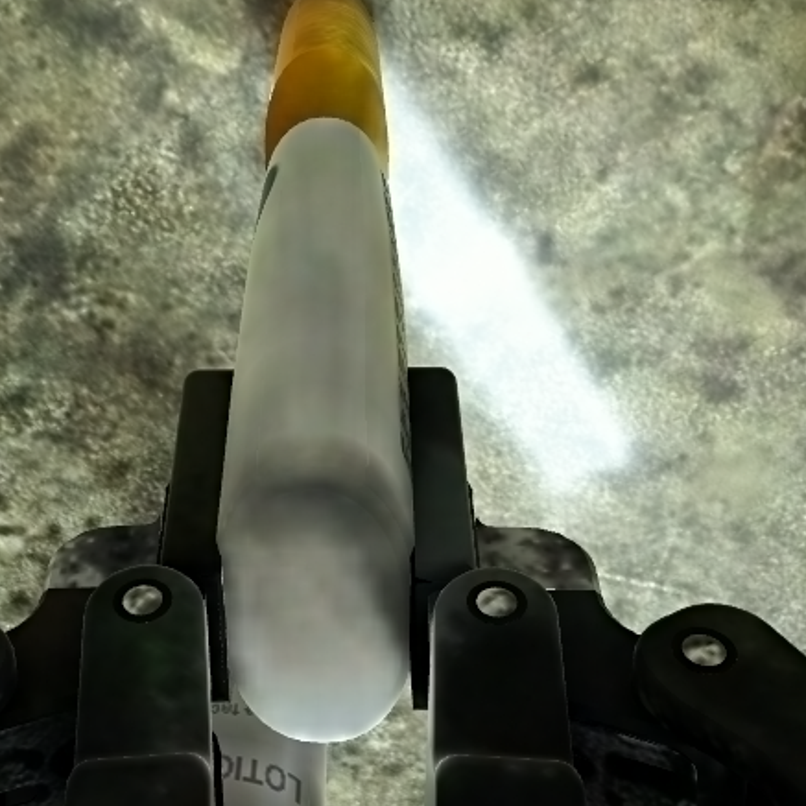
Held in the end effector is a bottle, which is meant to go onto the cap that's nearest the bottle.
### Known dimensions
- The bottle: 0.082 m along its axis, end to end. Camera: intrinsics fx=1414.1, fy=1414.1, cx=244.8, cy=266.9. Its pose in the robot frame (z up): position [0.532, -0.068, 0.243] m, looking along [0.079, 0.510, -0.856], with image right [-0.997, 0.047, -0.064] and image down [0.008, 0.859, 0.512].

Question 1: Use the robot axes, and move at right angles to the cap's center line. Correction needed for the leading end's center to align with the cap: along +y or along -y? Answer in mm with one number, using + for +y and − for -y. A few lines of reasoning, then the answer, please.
Move right ≈ -0.4 mm, along [-1.00, 0.04, 0.00]
Move farther from the camera ≈ -4.2 mm, along [0.04, 1.00, 0.00]
y: -0.4 × 0.04 + -4.2 × 1.0 = -4.2 mm
Final answer: -4.2
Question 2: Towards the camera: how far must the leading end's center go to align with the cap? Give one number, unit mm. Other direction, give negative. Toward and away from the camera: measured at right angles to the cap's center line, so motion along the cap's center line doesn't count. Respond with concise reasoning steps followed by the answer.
Leading end at (327, 230), cap at (326, 159)
Gap along the axis ≈ 15.9 mm
Pushed straight on, it lands at (328, 182)
Its miss has a component of 23.1 px farther from the camera
Scale that way ≈ 5.45 px/mm
Offset = 23.1 / 5.45 = 4.2 mm
Final answer: +4.2
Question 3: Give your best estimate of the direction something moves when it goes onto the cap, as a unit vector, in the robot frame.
[0.00, 0.00, -1.00]
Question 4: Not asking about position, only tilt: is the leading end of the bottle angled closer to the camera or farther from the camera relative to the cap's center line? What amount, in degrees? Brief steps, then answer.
If it were straight, the bottle would be seen about 29° from end-on
It's seen about 30° from end-on
Its rear end leans 30 - 29 = 1° farther from the camera, so its leading end points closer to the camera
Final answer: Closer, 1°
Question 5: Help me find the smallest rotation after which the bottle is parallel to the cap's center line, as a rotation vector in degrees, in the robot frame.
[1, 0, 0]
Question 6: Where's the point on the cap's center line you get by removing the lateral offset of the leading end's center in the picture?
(325, 206)
